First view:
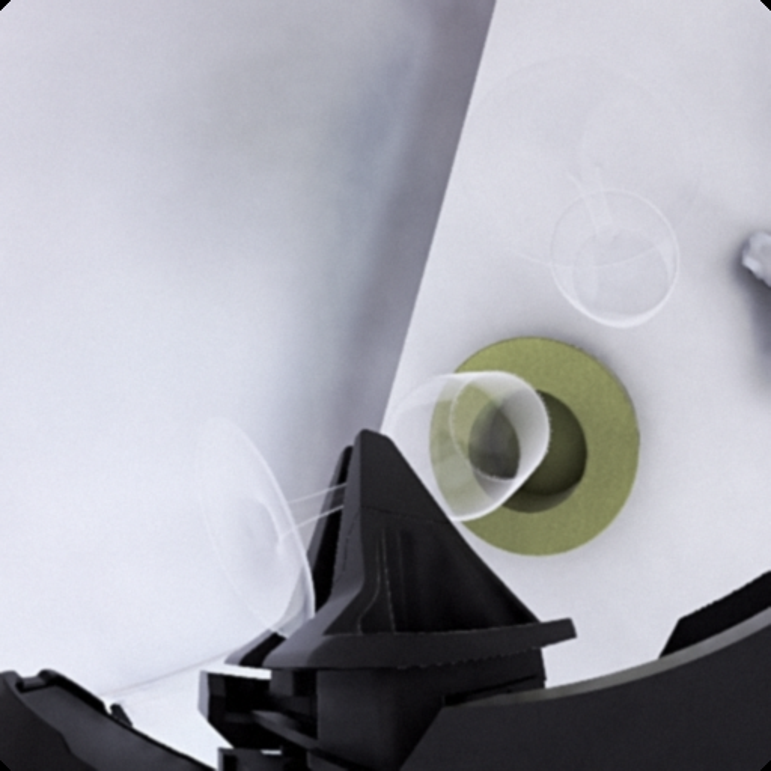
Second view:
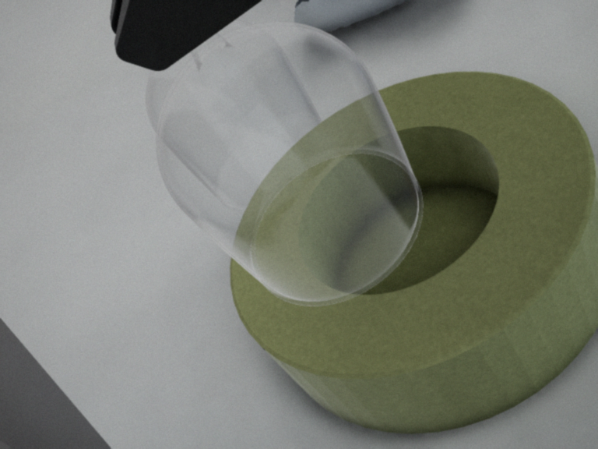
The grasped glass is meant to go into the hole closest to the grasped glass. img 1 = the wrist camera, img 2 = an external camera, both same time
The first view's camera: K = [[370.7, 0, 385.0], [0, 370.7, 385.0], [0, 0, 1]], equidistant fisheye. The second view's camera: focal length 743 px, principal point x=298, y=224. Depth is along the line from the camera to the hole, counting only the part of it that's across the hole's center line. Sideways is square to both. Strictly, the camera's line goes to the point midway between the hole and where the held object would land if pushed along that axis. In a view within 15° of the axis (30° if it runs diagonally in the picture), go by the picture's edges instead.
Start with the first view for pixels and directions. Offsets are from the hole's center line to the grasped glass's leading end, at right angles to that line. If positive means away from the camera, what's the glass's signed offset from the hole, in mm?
+3.8 mm
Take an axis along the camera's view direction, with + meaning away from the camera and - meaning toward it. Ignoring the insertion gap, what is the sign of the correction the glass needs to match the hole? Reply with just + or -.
-
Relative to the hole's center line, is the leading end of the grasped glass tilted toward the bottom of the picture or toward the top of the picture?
up
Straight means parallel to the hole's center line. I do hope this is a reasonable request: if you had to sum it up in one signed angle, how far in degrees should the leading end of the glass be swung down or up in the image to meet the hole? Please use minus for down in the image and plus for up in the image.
-2°
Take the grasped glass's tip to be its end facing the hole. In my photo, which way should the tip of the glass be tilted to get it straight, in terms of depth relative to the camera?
Away from the camera
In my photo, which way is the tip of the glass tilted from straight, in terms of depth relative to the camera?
Toward the camera
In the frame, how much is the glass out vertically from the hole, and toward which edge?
17.0 mm, toward the top edge
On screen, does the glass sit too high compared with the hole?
Yes
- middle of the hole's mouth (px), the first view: x=524, y=452
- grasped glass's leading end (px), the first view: x=499, y=426
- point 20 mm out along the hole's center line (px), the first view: x=510, y=462
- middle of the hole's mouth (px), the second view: x=393, y=204
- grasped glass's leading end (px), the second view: x=334, y=224
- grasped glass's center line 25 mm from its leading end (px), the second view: x=297, y=173
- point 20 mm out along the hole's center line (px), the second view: x=365, y=159
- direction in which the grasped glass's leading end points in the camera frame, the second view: [0.43, 0.55, 0.72]
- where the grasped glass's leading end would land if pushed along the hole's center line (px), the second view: x=342, y=235
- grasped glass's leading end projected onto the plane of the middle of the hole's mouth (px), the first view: x=503, y=425
